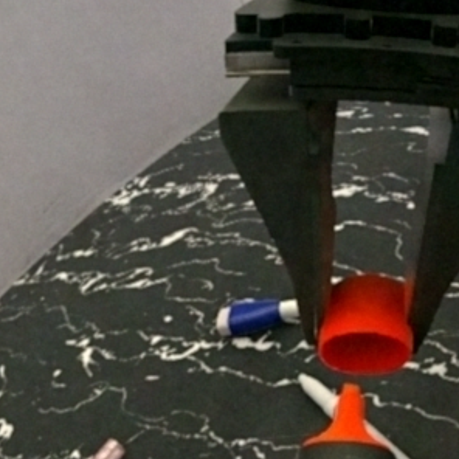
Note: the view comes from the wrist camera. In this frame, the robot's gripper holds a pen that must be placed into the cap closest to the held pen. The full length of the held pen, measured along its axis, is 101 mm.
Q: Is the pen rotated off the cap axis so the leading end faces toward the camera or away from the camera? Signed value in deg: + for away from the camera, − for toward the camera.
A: -5
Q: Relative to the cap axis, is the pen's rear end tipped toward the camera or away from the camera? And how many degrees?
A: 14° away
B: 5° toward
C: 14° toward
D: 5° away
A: D
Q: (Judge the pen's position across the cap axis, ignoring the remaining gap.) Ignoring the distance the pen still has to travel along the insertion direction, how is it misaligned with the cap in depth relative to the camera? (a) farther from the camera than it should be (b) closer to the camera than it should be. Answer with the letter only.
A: a
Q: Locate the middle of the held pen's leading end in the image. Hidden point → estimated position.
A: [351, 384]
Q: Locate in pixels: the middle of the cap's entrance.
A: [365, 353]
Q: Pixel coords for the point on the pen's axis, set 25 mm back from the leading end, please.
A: [346, 451]
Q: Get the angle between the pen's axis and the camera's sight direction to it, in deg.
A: 48°
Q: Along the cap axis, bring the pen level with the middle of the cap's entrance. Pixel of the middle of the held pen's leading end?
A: [352, 377]
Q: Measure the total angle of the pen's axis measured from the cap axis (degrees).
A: 5°
